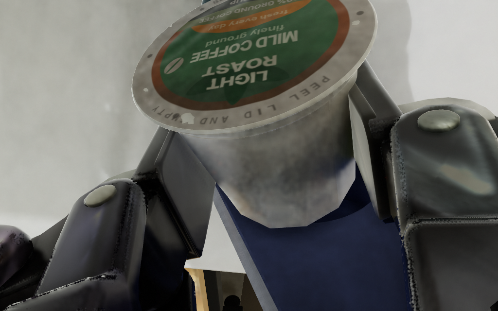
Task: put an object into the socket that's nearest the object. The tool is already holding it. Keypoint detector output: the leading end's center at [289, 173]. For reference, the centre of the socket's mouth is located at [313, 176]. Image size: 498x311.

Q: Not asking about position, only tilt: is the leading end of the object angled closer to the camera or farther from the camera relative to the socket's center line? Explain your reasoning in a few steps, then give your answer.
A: If it were straight, the object would be seen about 54° from end-on
It's seen about 39° from end-on
Its tail end leans 54 - 39 = 15° closer to the camera, so its leading end points farther from the camera
Answer: farther

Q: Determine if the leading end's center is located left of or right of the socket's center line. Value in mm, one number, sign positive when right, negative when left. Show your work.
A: Leading end at [289, 173], socket at [313, 176]
Gap along the axis ≈ 9.7 mm
Pushed straight in, it lands at [295, 199]
Its miss has a component of 22.4 px left
Scale that way ≈ 3.19 px/mm
Offset = 22.4 / 3.19 = 7.0 mm
Answer: -7.0

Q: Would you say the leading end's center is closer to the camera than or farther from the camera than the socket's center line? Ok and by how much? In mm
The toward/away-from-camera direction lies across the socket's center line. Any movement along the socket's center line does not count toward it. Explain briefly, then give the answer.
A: Leading end at [289, 173], socket at [313, 176]
Gap along the axis ≈ 9.7 mm
Pushed straight in, it lands at [295, 199]
Its miss has a component of 19.2 px closer to the camera
Scale that way ≈ 1.97 px/mm
Offset = 19.2 / 1.97 = 9.7 mm
Answer: 9.7 mm closer

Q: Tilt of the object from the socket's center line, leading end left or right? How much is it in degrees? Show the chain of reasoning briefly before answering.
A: Leading end at [289, 173]
30 mm back along its center line: [263, 96]
If it were straight, that would be at [270, 77]
The difference has a component of 8.3 px left
At about 4.17 px/mm, that's 8.3 / 4.17 = 2.0 mm
Its tail end leans asin(2.0 / 30) = 4° that way, so its leading end points right
Answer: 4° right
